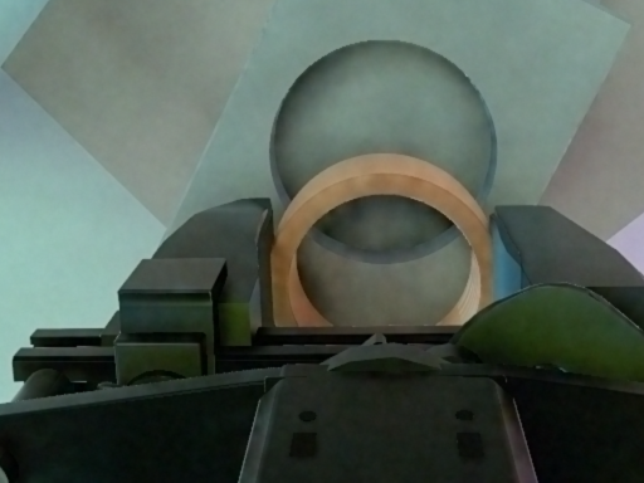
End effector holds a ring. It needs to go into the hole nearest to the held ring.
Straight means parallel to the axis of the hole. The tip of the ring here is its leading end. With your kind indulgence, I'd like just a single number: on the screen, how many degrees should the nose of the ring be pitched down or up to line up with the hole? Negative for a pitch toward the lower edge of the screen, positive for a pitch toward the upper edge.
-3°
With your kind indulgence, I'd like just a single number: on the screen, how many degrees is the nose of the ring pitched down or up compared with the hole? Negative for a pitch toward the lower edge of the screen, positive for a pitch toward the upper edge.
+3°
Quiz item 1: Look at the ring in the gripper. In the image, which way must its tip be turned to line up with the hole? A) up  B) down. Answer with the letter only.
B
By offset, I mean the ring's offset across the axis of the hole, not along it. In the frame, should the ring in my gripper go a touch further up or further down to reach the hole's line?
up
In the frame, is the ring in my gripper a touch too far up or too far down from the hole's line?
down
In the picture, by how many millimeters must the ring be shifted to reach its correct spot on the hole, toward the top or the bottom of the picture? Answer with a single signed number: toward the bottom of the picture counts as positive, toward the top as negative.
-19.2 mm
